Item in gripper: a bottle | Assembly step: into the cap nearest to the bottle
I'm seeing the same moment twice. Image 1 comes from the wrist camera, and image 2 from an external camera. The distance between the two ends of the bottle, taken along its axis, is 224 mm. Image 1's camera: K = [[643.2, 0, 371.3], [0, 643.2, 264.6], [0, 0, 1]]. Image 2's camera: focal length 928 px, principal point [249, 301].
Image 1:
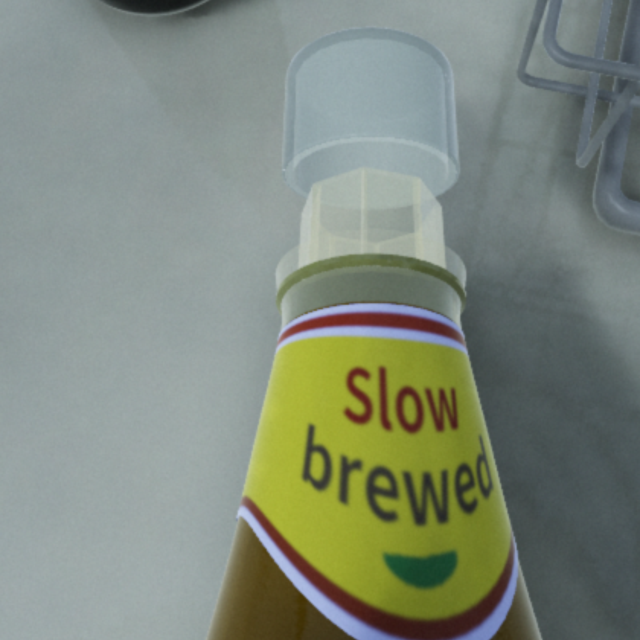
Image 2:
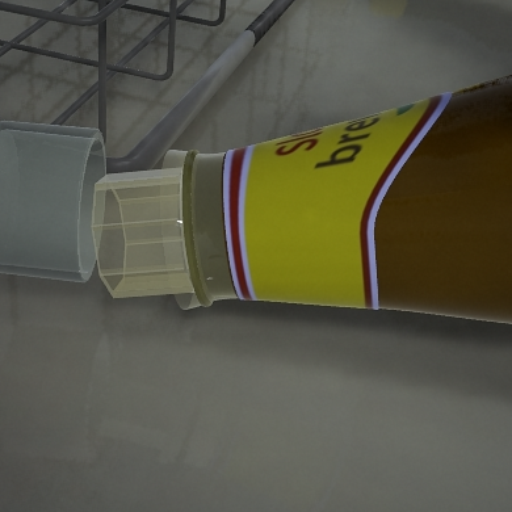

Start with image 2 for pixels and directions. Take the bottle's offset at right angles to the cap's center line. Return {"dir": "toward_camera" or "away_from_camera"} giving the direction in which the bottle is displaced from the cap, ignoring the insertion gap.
{"dir": "away_from_camera"}
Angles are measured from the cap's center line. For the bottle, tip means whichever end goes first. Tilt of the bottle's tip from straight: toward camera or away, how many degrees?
Away, 7°
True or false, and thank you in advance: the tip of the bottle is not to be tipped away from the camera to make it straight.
True
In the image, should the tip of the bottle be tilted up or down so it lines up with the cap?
up
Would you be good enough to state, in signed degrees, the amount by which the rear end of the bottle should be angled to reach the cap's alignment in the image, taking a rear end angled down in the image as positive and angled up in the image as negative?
+11°
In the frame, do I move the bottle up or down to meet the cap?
up
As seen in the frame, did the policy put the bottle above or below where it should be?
Below
